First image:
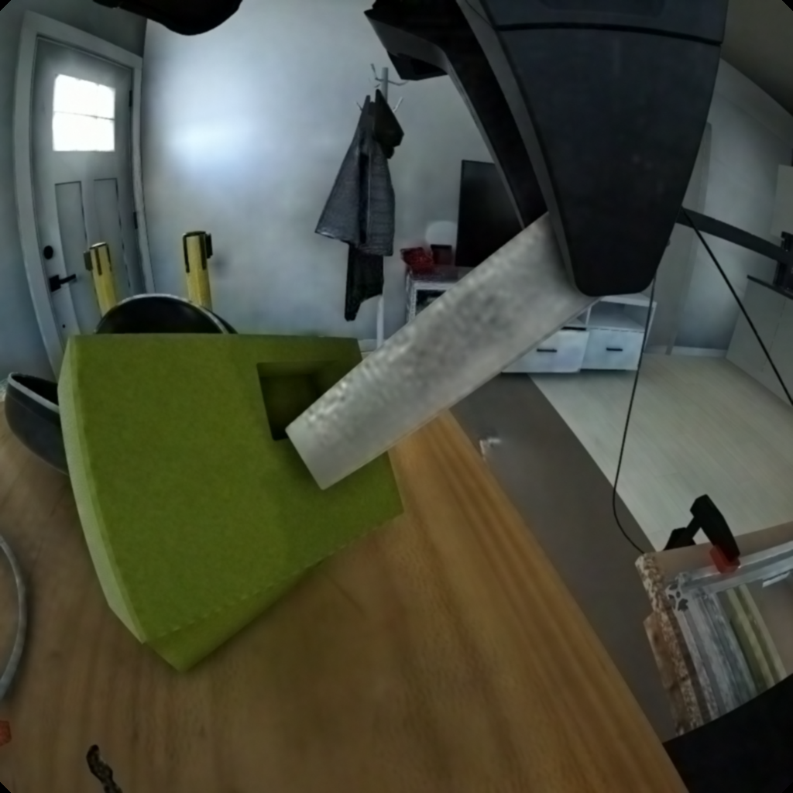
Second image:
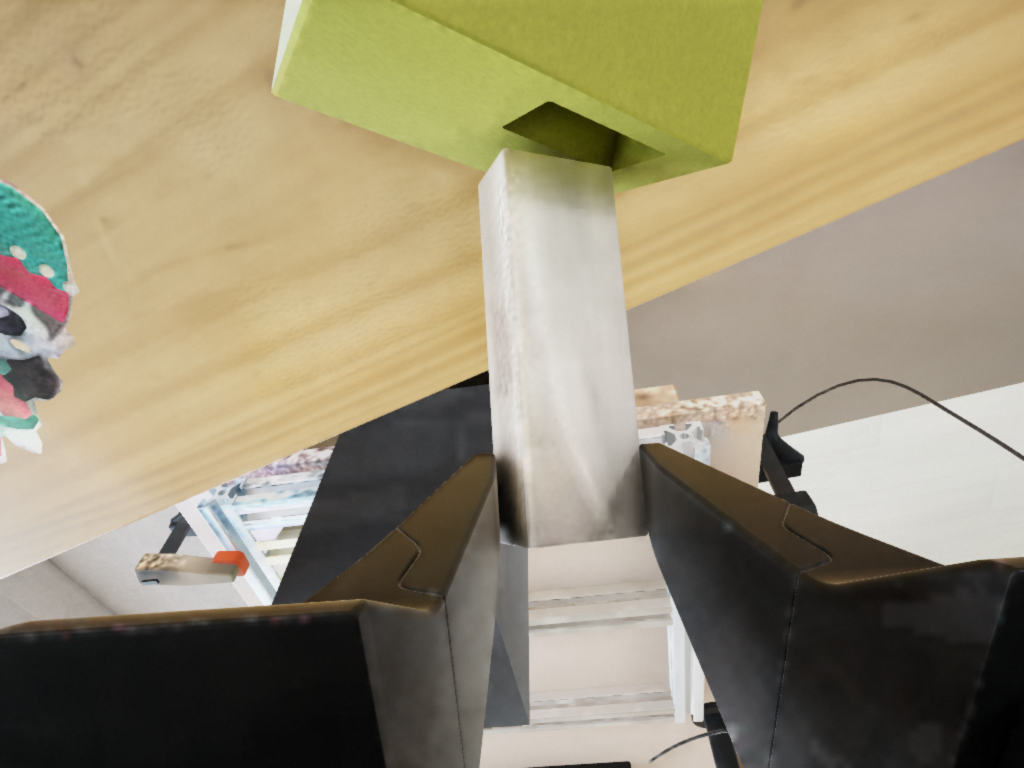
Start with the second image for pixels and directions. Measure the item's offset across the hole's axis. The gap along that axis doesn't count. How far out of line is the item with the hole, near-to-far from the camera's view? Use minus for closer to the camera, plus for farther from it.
+10.7 mm

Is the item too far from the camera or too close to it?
Too far from the camera, by 10.7 mm.

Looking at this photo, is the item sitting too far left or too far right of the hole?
It's sitting too far left.

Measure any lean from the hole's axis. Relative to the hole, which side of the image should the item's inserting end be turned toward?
Right

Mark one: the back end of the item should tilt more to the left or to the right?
left

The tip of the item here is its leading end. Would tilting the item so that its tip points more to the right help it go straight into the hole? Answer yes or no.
yes

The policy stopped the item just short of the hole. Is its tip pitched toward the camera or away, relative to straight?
Its tip is pitched away from the camera.

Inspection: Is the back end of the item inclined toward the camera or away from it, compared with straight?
The back end is inclined 12° toward the camera.

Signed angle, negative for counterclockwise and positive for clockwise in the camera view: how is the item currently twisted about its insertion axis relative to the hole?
-7°

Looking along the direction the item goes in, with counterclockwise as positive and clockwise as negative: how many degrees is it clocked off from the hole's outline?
7°

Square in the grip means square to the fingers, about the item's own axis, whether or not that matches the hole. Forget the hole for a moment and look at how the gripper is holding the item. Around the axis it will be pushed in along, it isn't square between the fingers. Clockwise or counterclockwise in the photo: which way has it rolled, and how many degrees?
clockwise, 22 degrees
